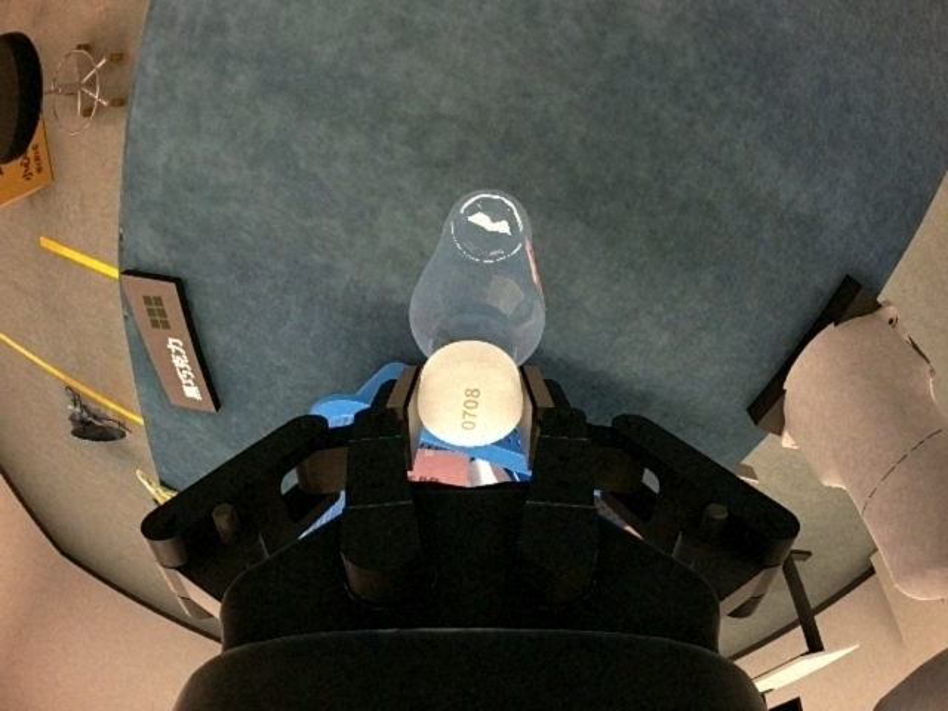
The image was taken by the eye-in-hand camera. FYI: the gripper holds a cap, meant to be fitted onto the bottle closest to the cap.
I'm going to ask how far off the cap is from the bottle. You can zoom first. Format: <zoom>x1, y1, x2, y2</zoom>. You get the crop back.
<zoom>390, 310, 550, 470</zoom>
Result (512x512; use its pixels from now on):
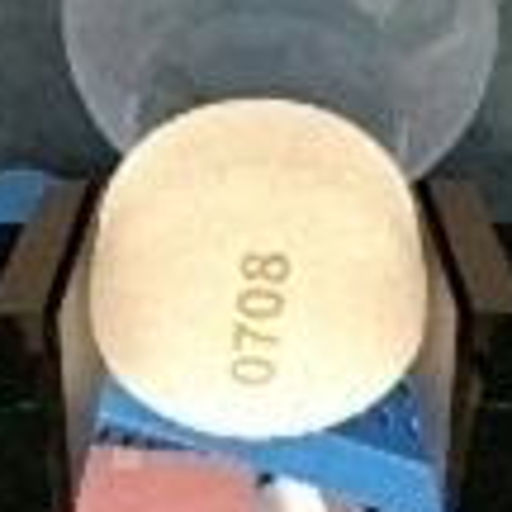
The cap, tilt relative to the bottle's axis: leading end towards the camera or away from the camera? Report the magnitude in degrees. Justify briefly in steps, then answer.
Leading end at (258, 229)
10 mm back along its center line: (258, 283)
If it were straight, that would be at (251, 286)
The difference has a component of 3.2 px towards the camera
At about 7.05 px/mm, that's 3.2 / 7.05 = 0.5 mm
Its rear end leans asin(0.5 / 10) = 3° that way, so its leading end points away from the camera
Answer: Away, 3°
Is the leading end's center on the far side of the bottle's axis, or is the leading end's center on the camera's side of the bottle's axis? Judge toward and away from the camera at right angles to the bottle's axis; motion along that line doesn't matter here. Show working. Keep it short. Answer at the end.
Leading end at (258, 229), bottle at (260, 175)
Gap along the axis ≈ 4.2 mm
Pushed straight on, it lands at (260, 208)
Its miss has a component of 32.0 px away from the camera
Scale that way ≈ 6.97 px/mm
Offset = 32.0 / 6.97 = 4.6 mm
Answer: Far side
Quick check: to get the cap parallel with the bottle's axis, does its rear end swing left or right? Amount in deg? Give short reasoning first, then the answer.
Leading end at (258, 229)
10 mm back along its center line: (258, 283)
If it were straight, that would be at (251, 286)
The difference has a component of 6.8 px right
At about 9.24 px/mm, that's 6.8 / 9.24 = 0.7 mm
Its rear end leans asin(0.7 / 10) = 4° that way, so its leading end points left
Answer: Left, 4°
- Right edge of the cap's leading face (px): (412, 242)
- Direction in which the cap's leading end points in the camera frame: [-0.01, -0.53, 0.85]
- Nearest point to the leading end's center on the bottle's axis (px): (258, 197)
